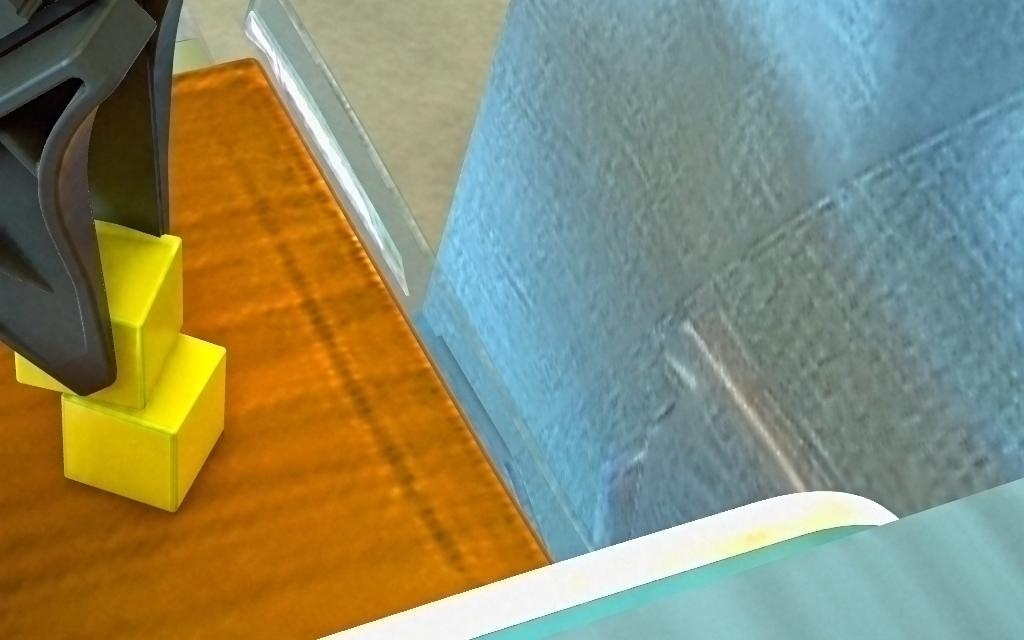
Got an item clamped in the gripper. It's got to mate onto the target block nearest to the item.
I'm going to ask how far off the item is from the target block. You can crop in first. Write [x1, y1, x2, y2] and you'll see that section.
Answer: [0, 90, 410, 500]
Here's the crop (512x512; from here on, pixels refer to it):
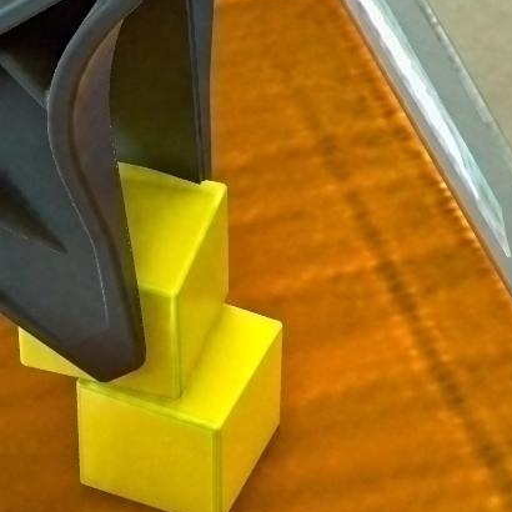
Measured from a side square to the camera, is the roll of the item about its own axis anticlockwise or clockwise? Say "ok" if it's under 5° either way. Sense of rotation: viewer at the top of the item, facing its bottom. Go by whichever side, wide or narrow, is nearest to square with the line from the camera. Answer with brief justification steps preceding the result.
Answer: Across its bottom, its midline runs from (46, 310) to (206, 346)
Square to the camera, that would run from (41, 333) to (210, 323)
So it's rolled about 21° clockwise
=> Clockwise
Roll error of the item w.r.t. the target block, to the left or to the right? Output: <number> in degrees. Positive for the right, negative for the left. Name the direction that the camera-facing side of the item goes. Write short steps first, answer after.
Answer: Across its bottom, its midline runs from (46, 310) to (206, 346)
Matched to the target block, that would run from (50, 303) to (203, 353)
So it's rolled about 7° to the right
=> 7
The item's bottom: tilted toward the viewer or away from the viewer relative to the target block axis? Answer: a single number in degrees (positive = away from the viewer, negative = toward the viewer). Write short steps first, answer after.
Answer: If it were straight, the item would be seen about 43° from end-on
It's seen about 41° from end-on
Its top leans 43 - 41 = 2° toward the viewer, so its bottom points away from the viewer
=> 2
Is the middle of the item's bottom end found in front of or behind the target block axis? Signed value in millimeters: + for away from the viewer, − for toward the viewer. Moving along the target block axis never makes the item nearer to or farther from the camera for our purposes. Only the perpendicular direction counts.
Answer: 5.2
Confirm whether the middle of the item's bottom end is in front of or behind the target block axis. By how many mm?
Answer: Behind, 5.2 mm
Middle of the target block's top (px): (180, 350)
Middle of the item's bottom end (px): (126, 328)
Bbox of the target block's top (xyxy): [72, 274, 285, 430]
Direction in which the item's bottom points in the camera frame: [-0.09, 0.67, 0.74]
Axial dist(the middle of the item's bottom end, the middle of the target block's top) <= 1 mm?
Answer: Yes
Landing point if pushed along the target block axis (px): (126, 331)
